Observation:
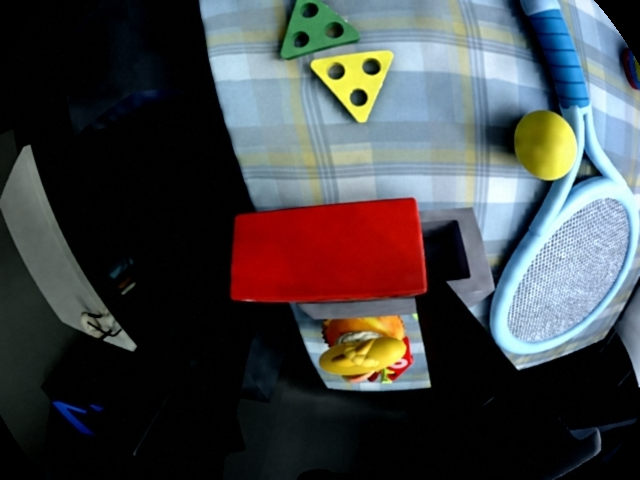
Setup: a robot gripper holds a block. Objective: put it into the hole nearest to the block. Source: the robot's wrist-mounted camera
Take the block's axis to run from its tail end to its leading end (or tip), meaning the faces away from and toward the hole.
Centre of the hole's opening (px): (404, 252)
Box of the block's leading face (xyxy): [265, 225, 411, 302]
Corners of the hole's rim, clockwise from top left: (341, 229), (457, 219), (471, 278), (341, 289)
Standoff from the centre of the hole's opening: 23.8 mm
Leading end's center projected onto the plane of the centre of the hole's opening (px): (343, 284)
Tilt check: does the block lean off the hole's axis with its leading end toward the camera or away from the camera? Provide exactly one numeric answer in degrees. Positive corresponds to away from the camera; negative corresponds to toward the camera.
14
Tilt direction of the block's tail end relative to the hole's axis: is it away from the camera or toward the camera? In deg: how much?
Toward, 14°
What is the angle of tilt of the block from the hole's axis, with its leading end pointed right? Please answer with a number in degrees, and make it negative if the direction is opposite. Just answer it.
-1
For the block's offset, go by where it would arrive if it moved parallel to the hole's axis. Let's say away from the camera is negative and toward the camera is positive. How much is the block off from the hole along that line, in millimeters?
+14.0 mm
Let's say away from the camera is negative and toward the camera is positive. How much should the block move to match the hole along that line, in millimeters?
-14.0 mm
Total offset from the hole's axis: 34.6 mm
